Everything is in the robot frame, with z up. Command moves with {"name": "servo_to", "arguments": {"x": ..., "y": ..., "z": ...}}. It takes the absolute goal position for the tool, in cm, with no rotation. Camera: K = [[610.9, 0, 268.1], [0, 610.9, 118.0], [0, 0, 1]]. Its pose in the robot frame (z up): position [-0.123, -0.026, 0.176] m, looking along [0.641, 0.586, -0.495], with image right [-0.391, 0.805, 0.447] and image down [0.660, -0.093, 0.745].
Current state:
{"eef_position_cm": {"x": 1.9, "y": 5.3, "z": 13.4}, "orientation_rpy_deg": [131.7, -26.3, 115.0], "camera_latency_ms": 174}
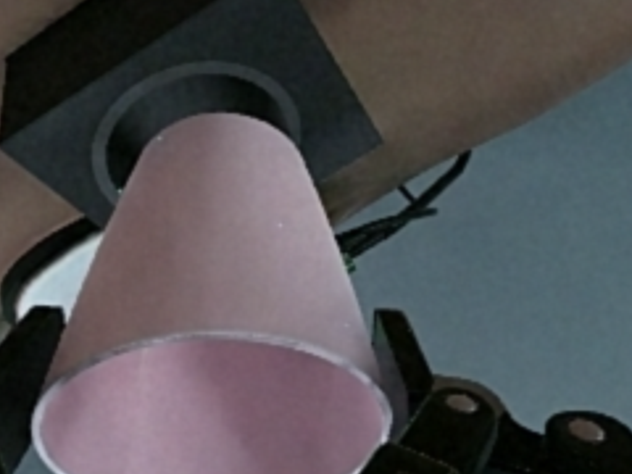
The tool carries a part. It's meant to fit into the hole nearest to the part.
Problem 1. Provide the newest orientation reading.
[131.7, -26.3, 115.0]
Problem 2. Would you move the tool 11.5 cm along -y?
{"name": "servo_to", "arguments": {"x": 1.9, "y": -6.2, "z": 13.4}}
